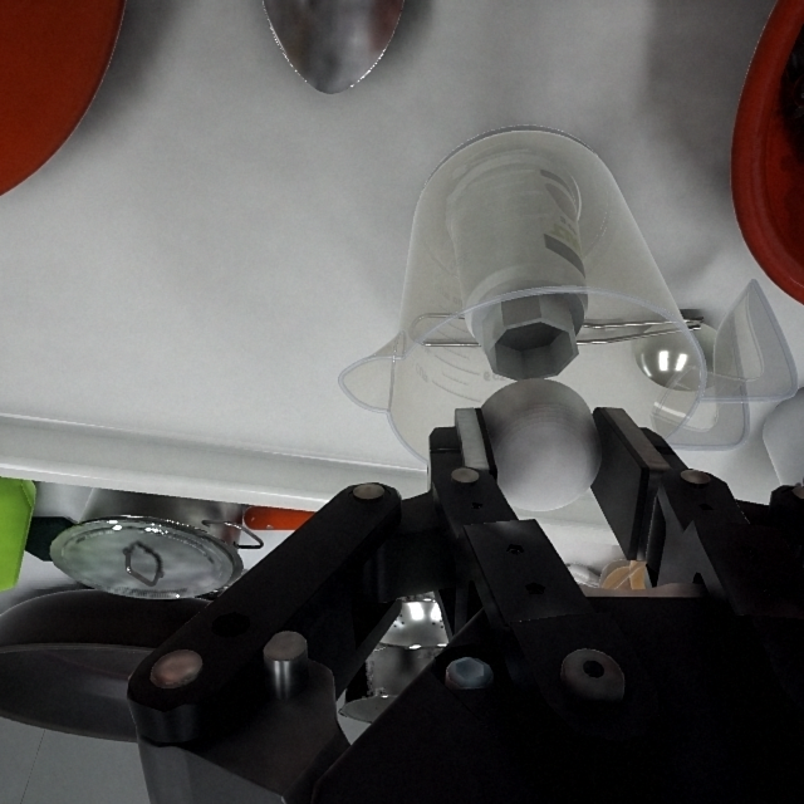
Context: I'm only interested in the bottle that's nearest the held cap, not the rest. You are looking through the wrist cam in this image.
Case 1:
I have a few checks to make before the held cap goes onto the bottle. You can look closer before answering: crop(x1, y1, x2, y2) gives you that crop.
crop(370, 300, 690, 620)
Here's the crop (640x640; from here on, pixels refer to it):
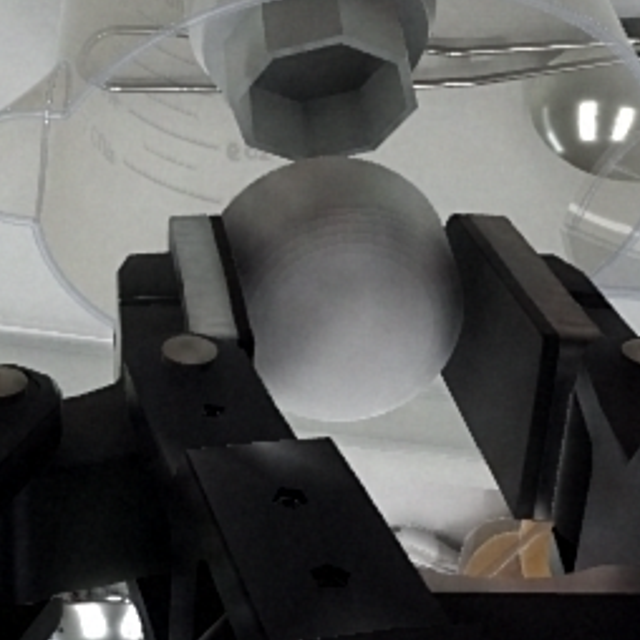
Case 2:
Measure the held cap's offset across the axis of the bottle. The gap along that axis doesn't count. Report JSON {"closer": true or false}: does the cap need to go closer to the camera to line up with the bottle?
{"closer": true}
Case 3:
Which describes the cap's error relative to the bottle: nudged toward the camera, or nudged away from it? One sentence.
It's nudged away from the camera.
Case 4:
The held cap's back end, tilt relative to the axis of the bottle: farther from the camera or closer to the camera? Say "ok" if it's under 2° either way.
Closer
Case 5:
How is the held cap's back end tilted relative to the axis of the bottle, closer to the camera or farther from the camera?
Closer
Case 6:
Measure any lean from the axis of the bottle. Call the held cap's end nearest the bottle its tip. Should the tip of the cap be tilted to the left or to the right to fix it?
The tip should be tilted to the right.
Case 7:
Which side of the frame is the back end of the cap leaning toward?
Right
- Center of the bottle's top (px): [322, 103]
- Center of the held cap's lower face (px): [324, 273]
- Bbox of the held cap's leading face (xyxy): [200, 156, 449, 382]
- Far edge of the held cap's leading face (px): [348, 378]
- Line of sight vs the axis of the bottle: 47.6°
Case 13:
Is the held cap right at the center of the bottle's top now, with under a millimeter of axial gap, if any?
No
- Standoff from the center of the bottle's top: 25.5 mm
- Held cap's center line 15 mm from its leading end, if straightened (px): [337, 372]
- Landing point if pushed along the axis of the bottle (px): [305, 127]
